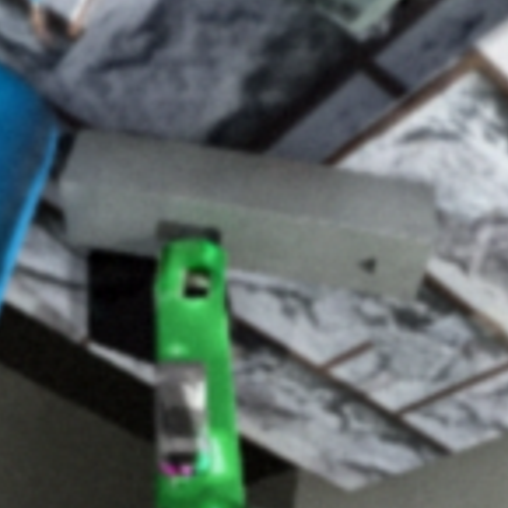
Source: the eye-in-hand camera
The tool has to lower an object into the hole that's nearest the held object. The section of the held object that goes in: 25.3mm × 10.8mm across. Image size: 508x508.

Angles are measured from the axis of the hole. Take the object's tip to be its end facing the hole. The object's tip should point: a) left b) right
b
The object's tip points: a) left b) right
a
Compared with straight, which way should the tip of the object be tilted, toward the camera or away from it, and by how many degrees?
Toward the camera, 16°
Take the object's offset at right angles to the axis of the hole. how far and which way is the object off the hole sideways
3.2 mm right
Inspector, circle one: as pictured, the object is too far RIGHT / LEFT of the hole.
Right
